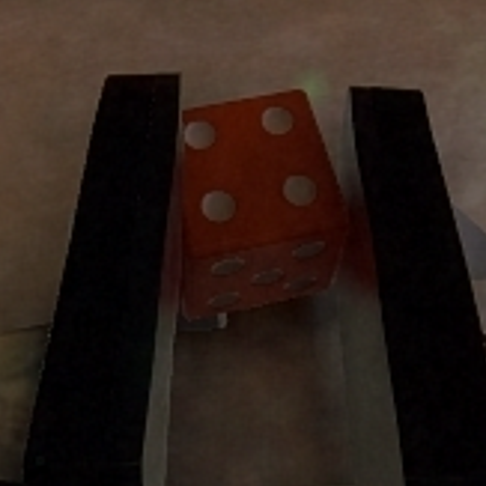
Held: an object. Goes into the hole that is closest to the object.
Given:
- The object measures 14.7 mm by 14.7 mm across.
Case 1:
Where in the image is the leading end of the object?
(241, 238)

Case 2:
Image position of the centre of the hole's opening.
(144, 265)

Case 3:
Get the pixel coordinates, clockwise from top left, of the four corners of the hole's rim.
(69, 209), (214, 202), (228, 328), (63, 338)

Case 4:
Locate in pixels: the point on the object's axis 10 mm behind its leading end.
(247, 190)

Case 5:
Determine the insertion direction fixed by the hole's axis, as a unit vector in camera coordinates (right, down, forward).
[-0.03, 0.79, 0.62]

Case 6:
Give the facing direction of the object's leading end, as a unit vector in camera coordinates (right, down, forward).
[-0.03, 0.63, 0.78]

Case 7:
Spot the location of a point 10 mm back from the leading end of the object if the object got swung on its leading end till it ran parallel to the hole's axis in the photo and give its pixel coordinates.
(246, 170)

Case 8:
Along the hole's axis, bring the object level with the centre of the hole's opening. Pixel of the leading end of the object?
(238, 278)

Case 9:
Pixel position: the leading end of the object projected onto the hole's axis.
(143, 225)

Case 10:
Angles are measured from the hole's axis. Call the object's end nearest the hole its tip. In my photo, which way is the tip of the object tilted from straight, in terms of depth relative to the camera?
Away from the camera

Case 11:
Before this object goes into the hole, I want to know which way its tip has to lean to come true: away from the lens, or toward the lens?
Toward the lens

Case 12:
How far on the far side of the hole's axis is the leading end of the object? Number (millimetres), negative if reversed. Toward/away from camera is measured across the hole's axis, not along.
-1.4

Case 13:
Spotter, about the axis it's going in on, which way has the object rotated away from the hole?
Counterclockwise

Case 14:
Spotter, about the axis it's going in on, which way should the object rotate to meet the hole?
Clockwise

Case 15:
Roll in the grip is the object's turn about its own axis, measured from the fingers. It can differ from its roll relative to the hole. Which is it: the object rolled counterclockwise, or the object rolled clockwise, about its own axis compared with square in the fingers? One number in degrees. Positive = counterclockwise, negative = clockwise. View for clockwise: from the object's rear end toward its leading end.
15

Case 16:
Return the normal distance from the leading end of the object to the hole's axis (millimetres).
10.0 mm
